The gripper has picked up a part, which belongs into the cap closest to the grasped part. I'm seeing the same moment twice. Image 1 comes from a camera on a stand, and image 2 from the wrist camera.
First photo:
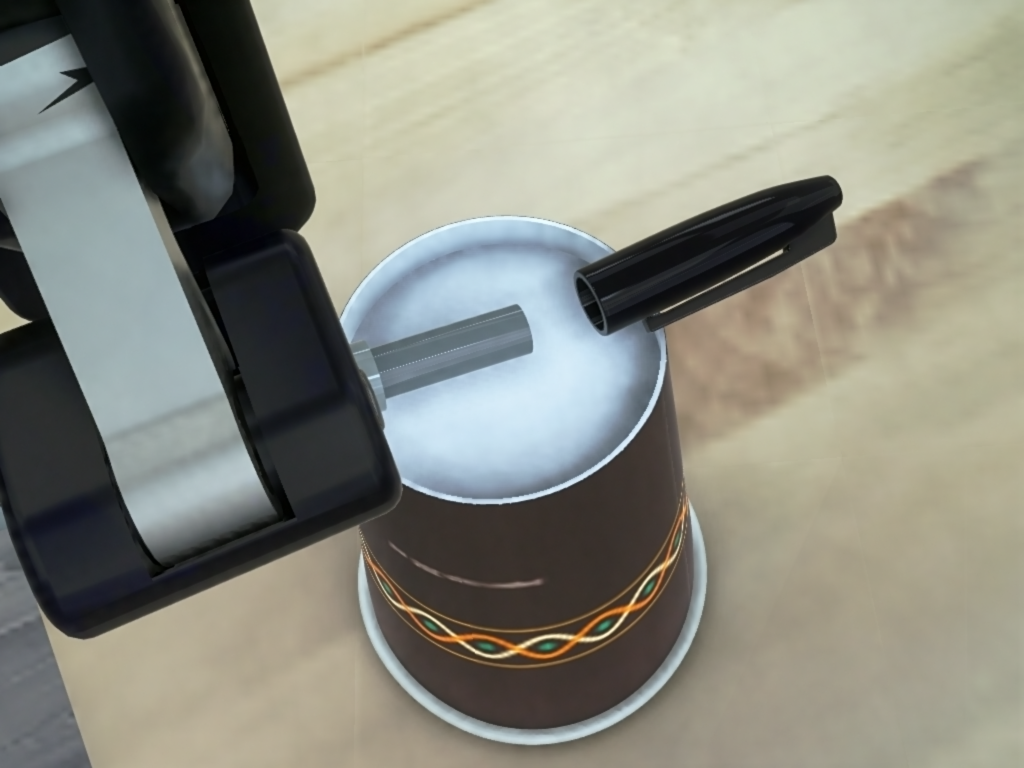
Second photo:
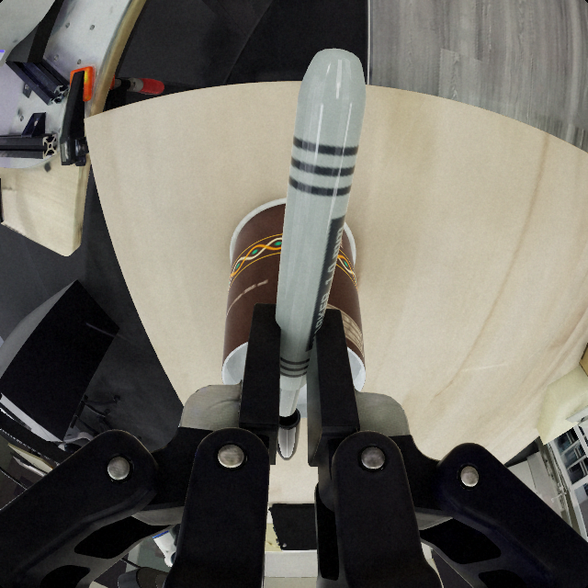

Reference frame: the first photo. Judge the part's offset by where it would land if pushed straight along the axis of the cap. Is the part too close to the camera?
Yes.
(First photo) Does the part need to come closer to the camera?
No.
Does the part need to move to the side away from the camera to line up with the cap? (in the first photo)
Yes
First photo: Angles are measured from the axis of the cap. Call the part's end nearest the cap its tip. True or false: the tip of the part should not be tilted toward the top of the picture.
False
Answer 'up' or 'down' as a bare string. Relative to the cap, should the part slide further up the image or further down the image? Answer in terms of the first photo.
down
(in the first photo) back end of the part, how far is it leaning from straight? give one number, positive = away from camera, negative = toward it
-4°
